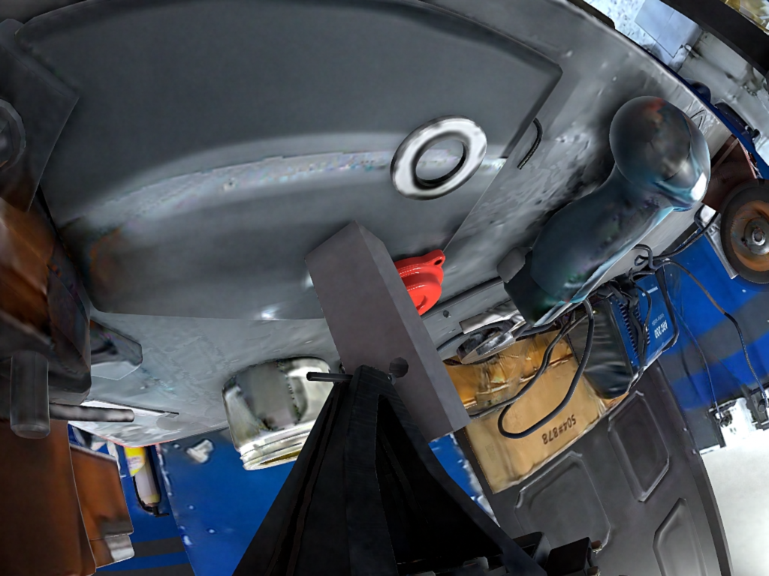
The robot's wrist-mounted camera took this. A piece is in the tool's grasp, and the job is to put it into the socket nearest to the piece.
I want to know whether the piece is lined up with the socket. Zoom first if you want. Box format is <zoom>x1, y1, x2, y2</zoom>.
<zoom>320, 320, 440, 440</zoom>
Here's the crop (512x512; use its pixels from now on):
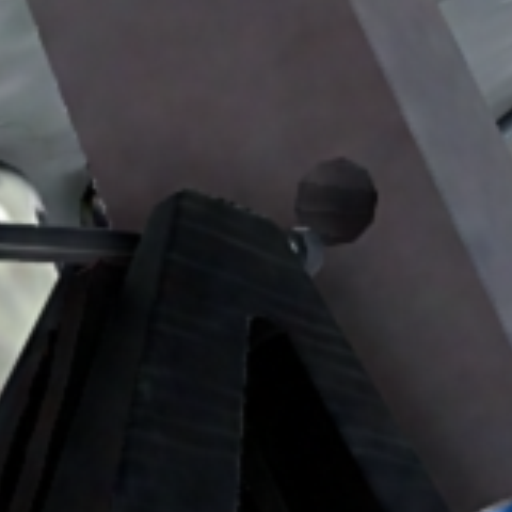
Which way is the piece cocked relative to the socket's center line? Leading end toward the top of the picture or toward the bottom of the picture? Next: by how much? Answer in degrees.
1° up
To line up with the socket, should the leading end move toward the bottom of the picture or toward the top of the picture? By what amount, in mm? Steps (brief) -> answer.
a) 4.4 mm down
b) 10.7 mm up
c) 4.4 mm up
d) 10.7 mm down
Leading end at [306, 253], socket at [335, 201]
Gap along the axis ≈ 2.4 mm
Pushed straight in, it lands at [318, 253]
Its miss has a component of 52.9 px toward the bottom of the picture
Scale that way ≈ 11.97 px/mm
Offset = 52.9 / 11.97 = 4.4 mm
Answer: c
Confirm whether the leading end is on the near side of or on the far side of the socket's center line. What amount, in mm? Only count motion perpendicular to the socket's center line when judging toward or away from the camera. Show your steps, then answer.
Leading end at [306, 253], socket at [335, 201]
Gap along the axis ≈ 2.4 mm
Pushed straight in, it lands at [318, 253]
Its miss has a component of 13.7 px to the far side
Scale that way ≈ 11.02 px/mm
Offset = 13.7 / 11.02 = 1.2 mm
Answer: 1.2 mm to the far side
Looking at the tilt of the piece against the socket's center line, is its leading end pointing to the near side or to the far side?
near side
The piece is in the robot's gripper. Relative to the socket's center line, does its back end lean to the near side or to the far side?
far side
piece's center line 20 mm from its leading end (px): [136, 248]
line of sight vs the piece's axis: 37°
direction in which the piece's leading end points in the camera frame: [0.62, 0.22, 0.75]
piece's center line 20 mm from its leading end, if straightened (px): [184, 249]
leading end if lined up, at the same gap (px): [323, 200]
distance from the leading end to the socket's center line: 4.6 mm
